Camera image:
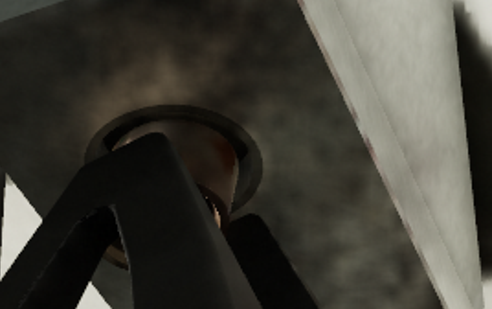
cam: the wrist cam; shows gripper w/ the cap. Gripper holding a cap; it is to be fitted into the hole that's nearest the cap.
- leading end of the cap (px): (172, 164)
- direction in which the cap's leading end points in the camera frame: [0.09, -0.64, 0.76]
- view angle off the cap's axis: 45.7°
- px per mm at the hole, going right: 6.6
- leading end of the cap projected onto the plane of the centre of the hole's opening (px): (173, 161)

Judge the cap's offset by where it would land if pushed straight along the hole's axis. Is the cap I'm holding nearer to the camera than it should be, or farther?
It's nearer than it should be.

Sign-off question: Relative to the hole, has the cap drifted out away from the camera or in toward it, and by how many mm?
In toward the camera, 2 mm
